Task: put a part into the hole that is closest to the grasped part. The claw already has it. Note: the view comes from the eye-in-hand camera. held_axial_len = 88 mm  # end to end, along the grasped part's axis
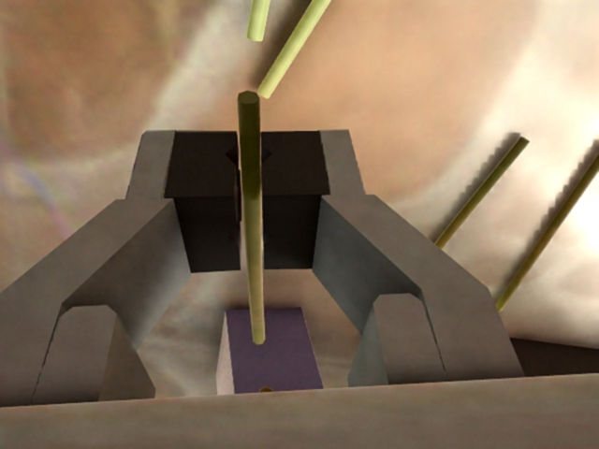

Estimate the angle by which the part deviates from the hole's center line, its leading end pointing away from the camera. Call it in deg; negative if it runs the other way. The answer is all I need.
+13.8
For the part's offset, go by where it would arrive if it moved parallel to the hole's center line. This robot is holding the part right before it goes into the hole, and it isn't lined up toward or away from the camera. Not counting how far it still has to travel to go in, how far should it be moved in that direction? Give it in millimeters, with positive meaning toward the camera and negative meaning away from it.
-2 mm
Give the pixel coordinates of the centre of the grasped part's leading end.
[258, 339]
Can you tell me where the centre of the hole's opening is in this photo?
[266, 393]
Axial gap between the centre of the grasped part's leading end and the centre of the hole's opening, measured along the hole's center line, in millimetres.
33 mm
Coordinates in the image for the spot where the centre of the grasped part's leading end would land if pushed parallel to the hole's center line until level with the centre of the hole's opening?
[246, 394]
